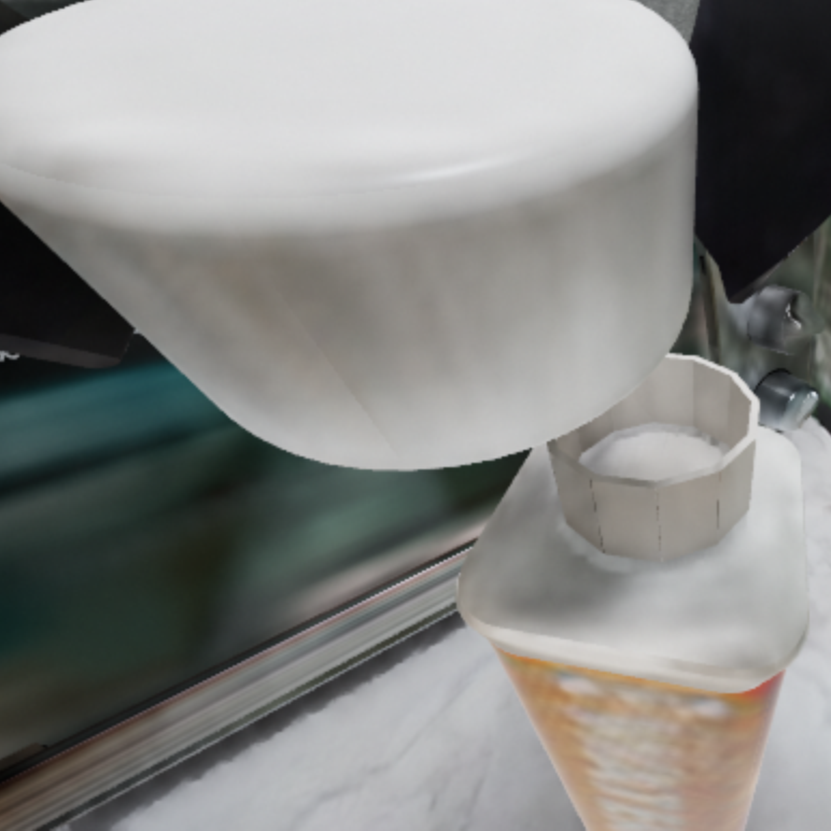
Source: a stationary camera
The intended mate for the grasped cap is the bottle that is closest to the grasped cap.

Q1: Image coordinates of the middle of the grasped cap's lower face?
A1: (475, 287)

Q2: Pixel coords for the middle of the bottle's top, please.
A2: (652, 408)

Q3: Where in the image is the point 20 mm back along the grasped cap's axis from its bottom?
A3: (389, 39)

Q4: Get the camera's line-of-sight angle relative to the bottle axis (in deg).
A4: 53°

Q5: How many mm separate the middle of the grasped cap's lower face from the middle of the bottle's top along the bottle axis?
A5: 30.8 mm

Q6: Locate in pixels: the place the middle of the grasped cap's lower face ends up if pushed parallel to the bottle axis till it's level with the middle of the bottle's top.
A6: (537, 501)

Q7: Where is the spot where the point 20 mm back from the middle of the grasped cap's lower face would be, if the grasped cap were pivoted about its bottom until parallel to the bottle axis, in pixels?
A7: (400, 28)

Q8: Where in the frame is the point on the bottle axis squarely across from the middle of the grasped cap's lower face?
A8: (640, 223)

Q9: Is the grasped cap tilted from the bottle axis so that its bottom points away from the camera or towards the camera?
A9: Away

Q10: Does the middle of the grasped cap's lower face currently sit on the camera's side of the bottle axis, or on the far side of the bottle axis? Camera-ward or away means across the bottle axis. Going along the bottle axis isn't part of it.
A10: Camera's side

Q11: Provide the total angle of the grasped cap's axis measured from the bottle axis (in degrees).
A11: 15°

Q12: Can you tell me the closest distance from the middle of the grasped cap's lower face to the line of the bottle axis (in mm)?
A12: 25.2 mm
